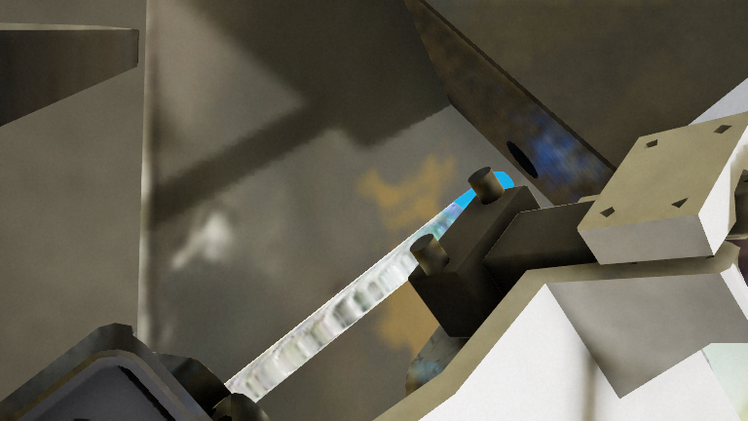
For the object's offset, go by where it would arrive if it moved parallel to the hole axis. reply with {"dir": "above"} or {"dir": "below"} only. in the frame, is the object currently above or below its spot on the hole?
{"dir": "below"}
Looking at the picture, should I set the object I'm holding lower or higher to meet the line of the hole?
higher
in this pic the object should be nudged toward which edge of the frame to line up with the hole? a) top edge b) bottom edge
a
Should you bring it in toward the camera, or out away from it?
Out away from it
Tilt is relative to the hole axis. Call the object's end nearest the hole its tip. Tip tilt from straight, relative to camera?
8° away from the camera.
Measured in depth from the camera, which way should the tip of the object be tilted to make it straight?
Toward the camera
